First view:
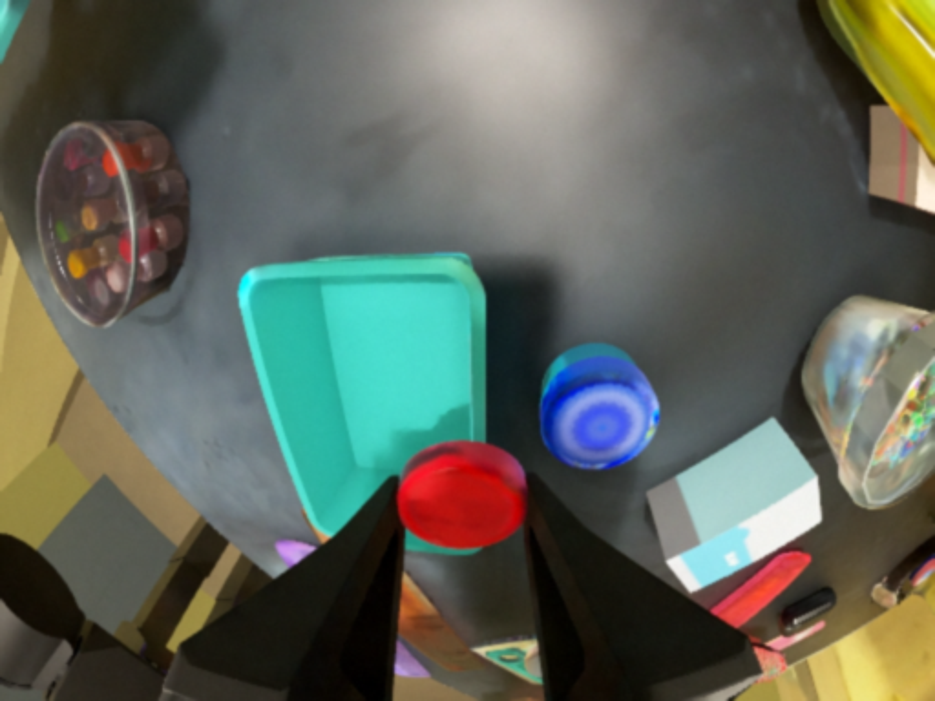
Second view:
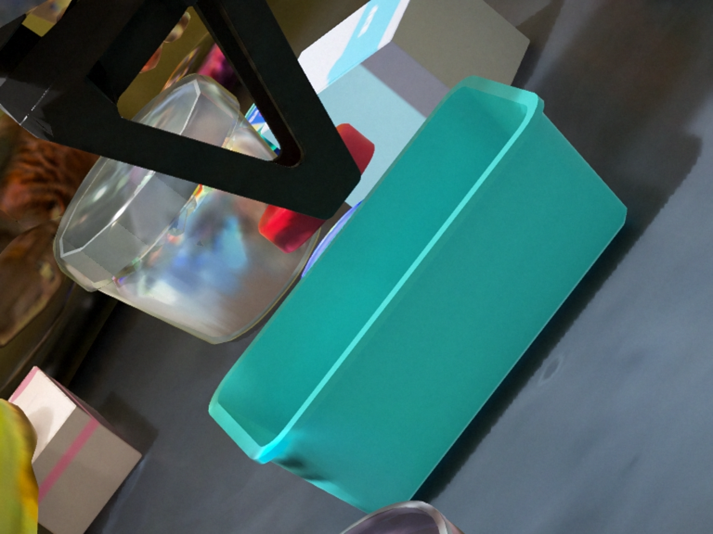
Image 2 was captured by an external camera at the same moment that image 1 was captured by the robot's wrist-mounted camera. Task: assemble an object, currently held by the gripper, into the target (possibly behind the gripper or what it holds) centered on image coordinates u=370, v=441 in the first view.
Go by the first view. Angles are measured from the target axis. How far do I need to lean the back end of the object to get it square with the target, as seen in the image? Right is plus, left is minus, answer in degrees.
-7°

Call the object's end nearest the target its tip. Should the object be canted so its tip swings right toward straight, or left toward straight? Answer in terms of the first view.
Right
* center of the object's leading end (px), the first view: (462, 486)
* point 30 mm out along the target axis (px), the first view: (336, 516)
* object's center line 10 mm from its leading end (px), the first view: (462, 514)
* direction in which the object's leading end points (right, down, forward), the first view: [-0.02, -0.46, 0.89]
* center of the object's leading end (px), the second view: (331, 199)
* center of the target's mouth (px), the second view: (367, 259)
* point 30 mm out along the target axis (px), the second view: (273, 185)
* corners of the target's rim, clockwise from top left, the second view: (459, 84), (534, 107), (266, 453), (214, 398)
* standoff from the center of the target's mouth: 8.6 mm
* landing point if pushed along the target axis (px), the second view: (356, 220)
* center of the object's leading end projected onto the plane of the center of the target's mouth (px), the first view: (465, 466)
